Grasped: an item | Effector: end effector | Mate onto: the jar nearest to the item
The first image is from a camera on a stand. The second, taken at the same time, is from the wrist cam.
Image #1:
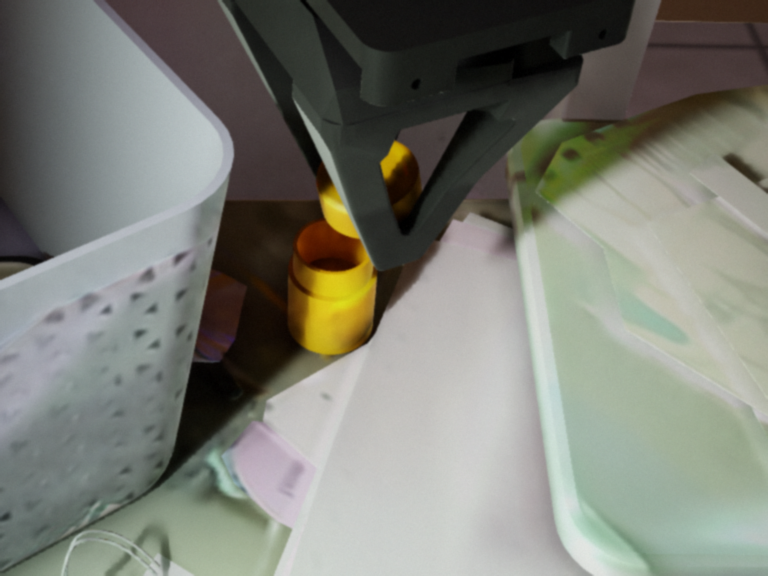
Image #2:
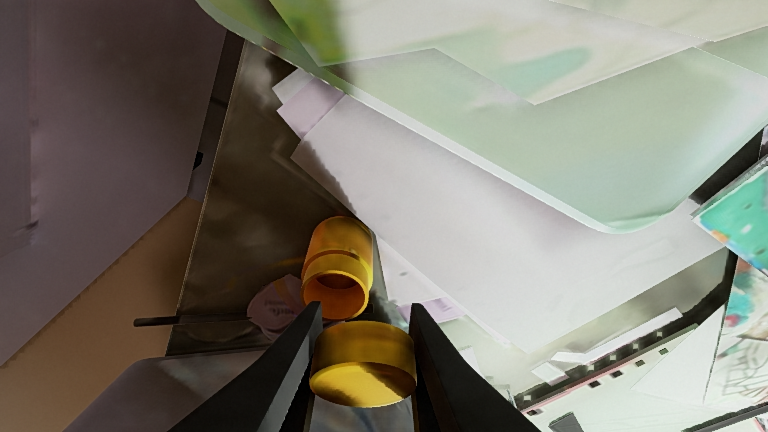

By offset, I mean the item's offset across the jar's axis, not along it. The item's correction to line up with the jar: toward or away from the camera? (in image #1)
Away
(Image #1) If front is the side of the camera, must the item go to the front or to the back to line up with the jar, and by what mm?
To the back, 7.4 mm.
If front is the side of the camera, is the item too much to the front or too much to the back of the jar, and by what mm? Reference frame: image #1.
Too much to the front, 7.4 mm.
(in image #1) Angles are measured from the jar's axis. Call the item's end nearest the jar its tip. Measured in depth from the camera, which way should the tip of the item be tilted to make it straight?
Toward the camera
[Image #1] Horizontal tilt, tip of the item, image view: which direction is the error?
Right
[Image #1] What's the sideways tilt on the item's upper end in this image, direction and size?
Left, 10.5°
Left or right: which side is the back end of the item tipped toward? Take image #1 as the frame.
Left
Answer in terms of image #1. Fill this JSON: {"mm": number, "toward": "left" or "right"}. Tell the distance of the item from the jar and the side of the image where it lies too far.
{"mm": 10.2, "toward": "right"}
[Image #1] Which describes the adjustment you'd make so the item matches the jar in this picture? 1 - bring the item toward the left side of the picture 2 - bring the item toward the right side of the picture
1
